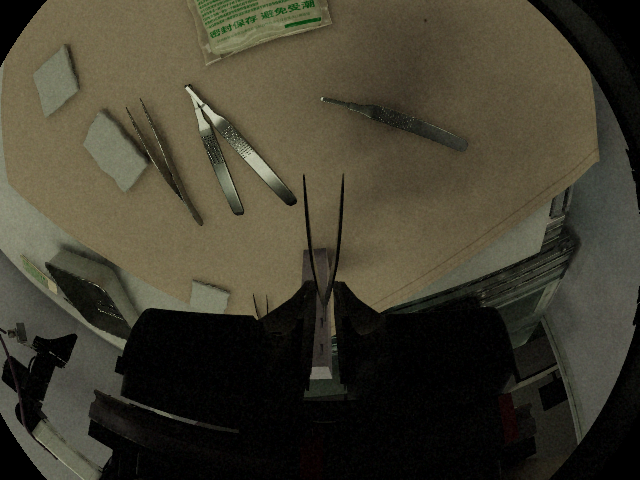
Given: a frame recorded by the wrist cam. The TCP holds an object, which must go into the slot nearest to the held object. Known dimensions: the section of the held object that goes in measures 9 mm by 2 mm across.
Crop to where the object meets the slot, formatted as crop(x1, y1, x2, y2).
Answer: crop(260, 270, 360, 370)
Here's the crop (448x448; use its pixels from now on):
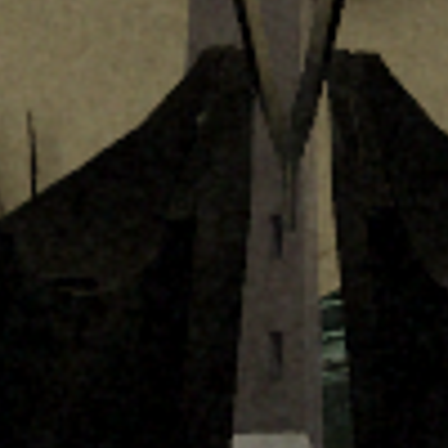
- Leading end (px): [289, 217]
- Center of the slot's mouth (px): [275, 236]
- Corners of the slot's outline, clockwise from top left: [267, 214], [282, 213], [282, 259], [267, 260]
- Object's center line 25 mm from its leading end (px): [288, 167]
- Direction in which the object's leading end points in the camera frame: [0.02, 0.59, 0.81]
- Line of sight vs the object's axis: 18°
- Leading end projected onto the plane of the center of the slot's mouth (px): [295, 243]
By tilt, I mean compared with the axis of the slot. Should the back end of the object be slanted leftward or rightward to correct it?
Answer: It should be slanted leftward.
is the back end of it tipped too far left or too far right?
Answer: right
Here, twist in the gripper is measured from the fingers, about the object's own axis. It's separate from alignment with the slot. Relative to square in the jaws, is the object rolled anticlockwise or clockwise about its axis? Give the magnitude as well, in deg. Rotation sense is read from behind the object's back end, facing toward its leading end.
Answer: Anticlockwise, 1°
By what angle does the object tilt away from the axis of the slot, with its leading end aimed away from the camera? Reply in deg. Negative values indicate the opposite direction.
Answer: 11
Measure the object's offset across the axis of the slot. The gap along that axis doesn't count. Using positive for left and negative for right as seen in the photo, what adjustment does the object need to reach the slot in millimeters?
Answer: +3.2 mm
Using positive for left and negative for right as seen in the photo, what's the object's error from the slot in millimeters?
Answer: -3.2 mm
